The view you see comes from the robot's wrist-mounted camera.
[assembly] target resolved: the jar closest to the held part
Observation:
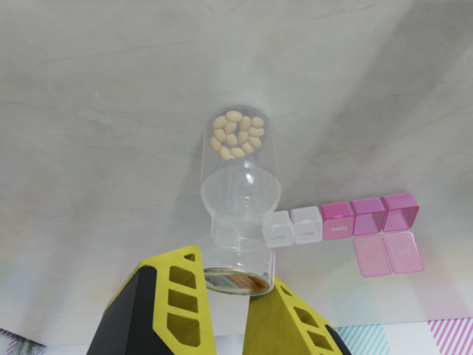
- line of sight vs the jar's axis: 59°
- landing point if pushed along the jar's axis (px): (234, 226)
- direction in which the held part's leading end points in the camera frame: [0.12, -0.80, 0.59]
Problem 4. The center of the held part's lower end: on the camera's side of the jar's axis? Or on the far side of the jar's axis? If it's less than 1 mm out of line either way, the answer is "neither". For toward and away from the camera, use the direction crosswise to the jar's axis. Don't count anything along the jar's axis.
camera's side
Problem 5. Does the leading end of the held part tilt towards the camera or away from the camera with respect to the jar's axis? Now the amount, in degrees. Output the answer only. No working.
6° towards
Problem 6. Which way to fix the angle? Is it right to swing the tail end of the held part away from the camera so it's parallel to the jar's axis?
no
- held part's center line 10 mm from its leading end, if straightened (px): (235, 272)
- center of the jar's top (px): (242, 237)
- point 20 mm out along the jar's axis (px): (244, 272)
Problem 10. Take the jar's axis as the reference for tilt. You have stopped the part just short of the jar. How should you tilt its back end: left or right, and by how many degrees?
Right, 8°
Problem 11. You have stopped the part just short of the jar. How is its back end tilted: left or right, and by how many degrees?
Left, 8°
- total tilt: 10°
